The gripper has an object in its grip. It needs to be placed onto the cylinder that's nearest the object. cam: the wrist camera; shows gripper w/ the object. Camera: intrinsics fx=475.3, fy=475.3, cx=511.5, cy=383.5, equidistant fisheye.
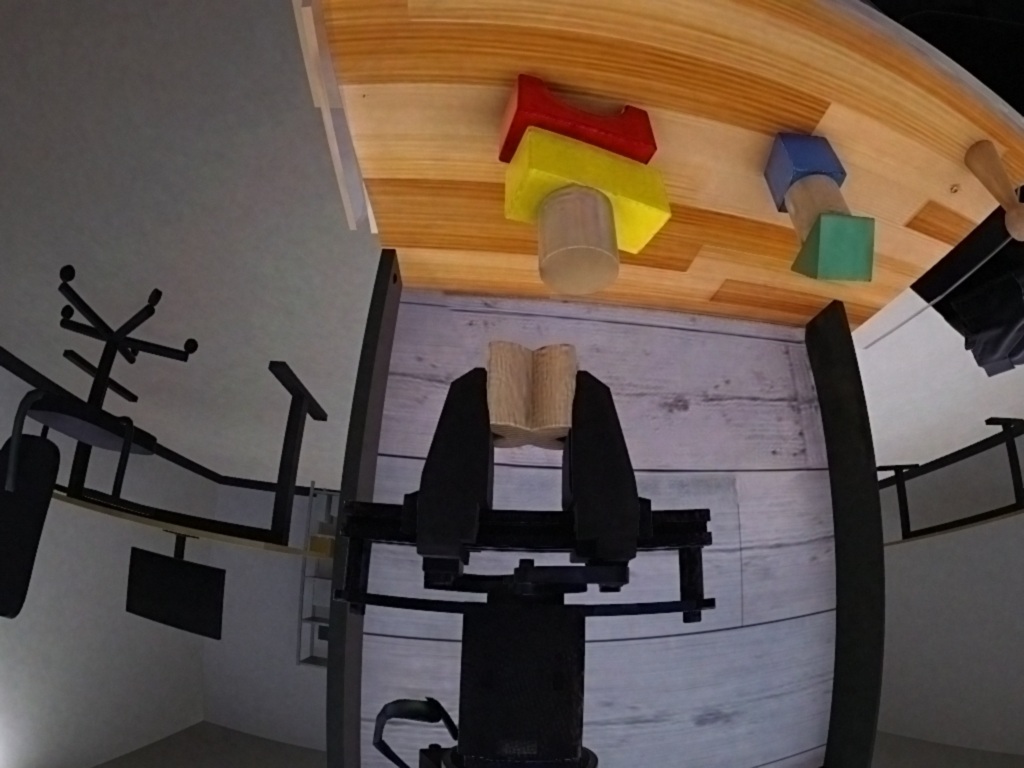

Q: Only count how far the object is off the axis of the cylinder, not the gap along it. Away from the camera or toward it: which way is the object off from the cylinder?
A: toward
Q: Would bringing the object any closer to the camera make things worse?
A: Yes
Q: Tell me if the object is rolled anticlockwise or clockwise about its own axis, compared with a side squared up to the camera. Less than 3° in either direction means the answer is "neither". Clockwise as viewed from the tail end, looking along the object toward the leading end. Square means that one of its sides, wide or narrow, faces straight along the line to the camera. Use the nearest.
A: neither
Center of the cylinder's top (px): (579, 272)
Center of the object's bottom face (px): (531, 360)
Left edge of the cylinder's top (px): (538, 273)
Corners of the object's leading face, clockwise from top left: (488, 340), (577, 342), (568, 378), (492, 376)
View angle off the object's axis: 65°
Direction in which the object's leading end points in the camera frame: [0.04, -0.92, 0.38]
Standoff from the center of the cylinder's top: 36 mm
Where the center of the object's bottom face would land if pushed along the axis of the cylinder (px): (532, 267)
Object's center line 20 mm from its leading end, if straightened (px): (530, 422)
